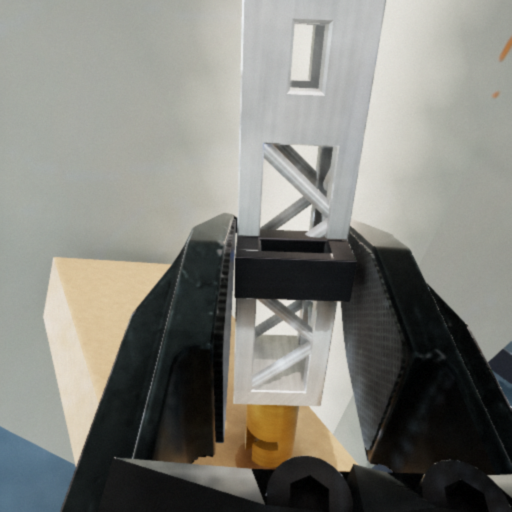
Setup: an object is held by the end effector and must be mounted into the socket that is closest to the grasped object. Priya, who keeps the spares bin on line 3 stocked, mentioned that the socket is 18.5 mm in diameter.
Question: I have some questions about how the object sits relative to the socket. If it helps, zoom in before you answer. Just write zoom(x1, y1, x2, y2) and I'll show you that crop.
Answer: zoom(200, 260, 430, 490)
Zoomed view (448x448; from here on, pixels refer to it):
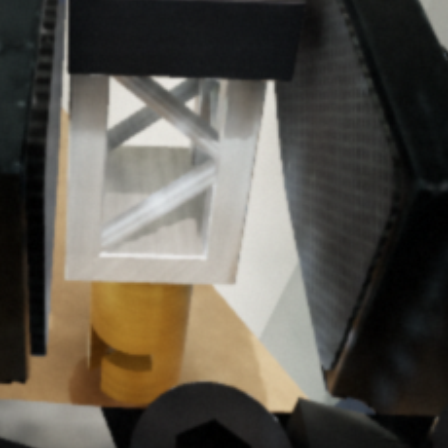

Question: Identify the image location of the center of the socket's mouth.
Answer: (124, 398)

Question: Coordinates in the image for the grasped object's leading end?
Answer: (134, 363)

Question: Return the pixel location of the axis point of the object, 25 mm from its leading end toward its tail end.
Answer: (144, 248)

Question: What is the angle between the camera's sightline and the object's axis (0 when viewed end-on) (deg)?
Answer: 37

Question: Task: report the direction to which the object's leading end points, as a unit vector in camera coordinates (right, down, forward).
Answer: [-0.04, 0.88, 0.48]

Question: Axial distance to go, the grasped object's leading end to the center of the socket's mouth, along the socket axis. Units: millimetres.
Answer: 5.0 mm

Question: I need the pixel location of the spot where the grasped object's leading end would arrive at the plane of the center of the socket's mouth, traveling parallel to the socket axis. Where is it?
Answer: (124, 387)

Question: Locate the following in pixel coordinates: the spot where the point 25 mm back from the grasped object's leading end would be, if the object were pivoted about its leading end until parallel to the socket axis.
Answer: (187, 236)

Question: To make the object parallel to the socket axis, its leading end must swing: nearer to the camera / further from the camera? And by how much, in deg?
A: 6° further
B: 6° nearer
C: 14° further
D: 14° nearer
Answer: D

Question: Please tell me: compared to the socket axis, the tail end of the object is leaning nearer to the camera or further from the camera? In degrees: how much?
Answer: 14° nearer

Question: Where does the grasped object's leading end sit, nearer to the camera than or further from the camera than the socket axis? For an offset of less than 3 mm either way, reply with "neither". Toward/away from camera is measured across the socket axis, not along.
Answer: neither
